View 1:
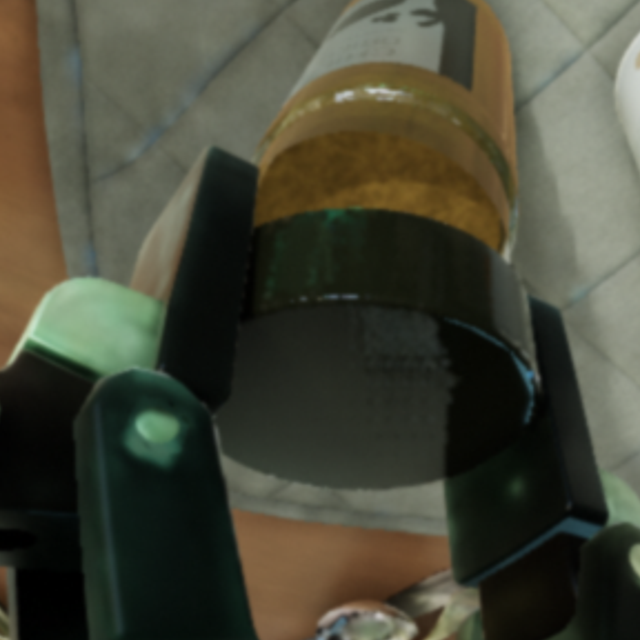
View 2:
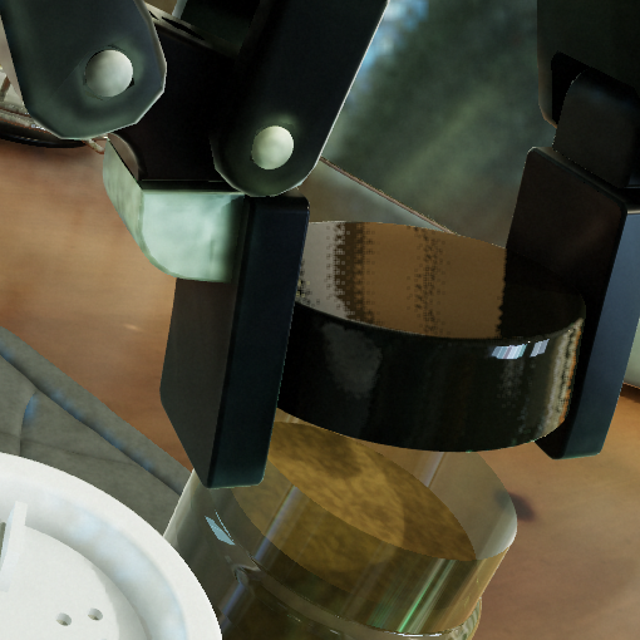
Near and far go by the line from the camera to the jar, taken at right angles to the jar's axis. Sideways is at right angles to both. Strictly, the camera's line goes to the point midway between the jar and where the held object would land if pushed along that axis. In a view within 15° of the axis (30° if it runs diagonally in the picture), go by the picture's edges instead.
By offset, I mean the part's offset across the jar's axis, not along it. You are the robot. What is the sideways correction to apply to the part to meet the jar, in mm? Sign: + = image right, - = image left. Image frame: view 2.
+2.8 mm

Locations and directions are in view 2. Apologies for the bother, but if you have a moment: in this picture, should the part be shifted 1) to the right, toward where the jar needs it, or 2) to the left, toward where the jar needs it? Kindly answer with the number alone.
1

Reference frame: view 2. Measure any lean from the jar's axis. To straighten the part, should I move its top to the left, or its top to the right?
Top to the right

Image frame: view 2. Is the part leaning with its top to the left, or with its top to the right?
Top to the left
